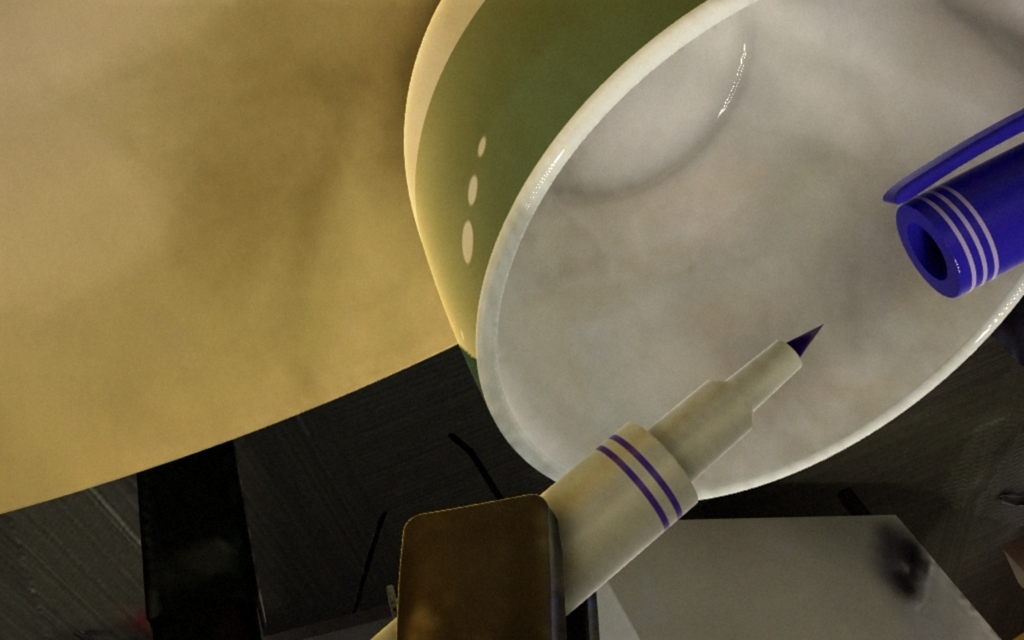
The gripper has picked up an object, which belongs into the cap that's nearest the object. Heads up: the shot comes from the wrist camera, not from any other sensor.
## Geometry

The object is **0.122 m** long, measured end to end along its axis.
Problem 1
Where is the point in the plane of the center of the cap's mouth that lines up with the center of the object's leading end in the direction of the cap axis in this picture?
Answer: (953, 256)
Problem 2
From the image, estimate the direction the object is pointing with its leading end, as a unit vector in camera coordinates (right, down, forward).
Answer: [0.77, -0.60, 0.19]
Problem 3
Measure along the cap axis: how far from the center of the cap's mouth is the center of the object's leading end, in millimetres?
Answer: 22.7 mm
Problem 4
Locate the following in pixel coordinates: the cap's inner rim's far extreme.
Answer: (916, 257)
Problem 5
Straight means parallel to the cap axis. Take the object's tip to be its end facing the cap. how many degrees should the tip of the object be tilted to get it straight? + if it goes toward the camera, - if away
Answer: +13°
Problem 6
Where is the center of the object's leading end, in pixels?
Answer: (824, 323)
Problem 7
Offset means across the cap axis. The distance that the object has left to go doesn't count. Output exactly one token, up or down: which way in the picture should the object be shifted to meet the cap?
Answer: up
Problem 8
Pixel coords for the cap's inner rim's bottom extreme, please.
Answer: (944, 280)
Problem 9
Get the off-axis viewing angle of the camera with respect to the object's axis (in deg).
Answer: 65
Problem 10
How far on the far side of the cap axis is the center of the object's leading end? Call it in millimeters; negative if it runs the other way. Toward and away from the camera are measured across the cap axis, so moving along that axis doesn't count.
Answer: -8.7
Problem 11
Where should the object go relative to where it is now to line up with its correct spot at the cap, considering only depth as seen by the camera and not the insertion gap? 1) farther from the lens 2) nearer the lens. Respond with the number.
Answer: 1
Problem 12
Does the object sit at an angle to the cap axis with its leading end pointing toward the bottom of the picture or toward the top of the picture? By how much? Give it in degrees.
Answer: 12° up
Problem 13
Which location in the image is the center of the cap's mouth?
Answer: (926, 251)
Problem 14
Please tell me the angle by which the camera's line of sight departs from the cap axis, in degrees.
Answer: 70
